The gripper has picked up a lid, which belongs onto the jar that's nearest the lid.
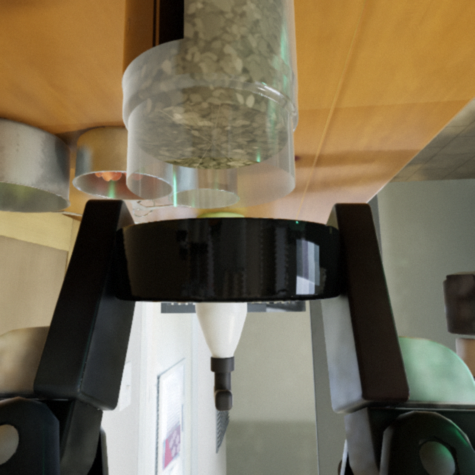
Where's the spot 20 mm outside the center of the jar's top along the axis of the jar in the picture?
[212, 222]
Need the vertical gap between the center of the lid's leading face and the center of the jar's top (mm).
24
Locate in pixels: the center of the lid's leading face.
[228, 235]
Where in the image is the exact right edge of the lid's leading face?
[333, 234]
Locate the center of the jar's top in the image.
[212, 142]
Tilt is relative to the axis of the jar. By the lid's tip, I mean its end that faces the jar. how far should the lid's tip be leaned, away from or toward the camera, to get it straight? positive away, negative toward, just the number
+3°
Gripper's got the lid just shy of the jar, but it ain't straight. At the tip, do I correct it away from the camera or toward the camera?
Away
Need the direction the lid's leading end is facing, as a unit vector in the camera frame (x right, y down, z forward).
[-0.01, -0.99, 0.12]
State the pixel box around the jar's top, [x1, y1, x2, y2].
[134, 102, 287, 169]
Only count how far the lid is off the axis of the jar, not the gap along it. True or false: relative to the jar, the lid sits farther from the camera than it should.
False
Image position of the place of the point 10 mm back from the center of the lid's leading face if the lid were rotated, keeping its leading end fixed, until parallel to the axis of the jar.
[229, 282]
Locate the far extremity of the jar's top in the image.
[213, 169]
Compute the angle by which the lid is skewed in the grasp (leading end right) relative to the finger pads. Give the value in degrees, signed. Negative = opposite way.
-1
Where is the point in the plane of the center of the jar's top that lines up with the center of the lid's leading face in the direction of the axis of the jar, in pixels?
[226, 127]
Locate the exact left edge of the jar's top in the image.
[135, 142]
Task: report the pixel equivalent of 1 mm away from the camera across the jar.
1.7
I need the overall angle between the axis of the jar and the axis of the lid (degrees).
3
